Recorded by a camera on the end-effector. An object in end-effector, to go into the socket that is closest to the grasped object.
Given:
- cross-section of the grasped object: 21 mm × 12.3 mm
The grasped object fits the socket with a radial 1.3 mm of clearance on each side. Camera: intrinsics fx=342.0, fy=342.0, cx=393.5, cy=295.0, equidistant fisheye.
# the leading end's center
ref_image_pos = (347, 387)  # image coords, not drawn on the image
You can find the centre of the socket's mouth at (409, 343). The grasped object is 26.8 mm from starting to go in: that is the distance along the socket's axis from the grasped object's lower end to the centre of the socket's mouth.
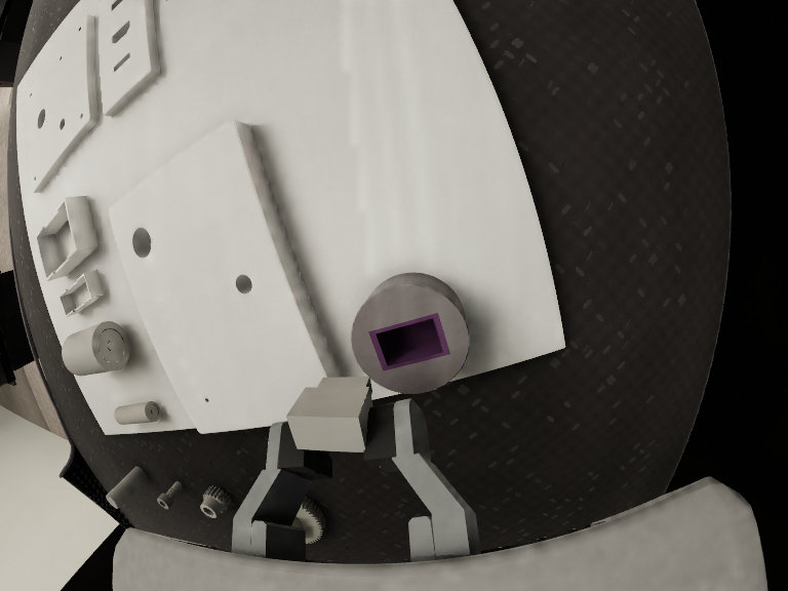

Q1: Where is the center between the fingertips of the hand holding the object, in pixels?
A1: (346, 415)
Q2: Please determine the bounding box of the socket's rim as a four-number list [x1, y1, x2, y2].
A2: [375, 318, 443, 366]
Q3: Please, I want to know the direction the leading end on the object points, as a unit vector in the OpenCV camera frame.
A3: [0.13, -0.28, 0.95]
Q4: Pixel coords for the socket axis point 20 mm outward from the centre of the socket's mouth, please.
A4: (404, 365)
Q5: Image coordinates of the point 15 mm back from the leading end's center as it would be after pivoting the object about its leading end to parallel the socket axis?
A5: (335, 411)
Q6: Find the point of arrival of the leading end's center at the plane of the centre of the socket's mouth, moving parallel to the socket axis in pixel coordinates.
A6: (364, 354)
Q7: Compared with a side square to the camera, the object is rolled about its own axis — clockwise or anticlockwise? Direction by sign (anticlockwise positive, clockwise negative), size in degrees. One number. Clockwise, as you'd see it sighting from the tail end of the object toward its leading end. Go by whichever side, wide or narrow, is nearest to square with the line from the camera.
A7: 31.3
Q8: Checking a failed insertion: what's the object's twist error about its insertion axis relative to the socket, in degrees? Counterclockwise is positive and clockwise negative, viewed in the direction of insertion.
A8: -11.8°
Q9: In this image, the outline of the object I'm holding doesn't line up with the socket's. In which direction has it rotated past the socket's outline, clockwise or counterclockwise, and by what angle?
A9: Clockwise, 11.8°.
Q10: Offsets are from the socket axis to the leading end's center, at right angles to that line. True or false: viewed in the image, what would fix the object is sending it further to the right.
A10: True
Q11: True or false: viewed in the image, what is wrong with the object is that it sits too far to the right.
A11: False
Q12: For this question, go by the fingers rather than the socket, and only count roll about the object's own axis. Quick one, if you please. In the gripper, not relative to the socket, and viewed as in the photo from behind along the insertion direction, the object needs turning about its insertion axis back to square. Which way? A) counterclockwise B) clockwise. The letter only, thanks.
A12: A
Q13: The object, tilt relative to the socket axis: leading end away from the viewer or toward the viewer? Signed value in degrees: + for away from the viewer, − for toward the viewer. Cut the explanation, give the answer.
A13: -1.4
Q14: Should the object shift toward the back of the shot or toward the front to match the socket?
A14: Toward the front
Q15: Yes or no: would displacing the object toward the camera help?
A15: Yes
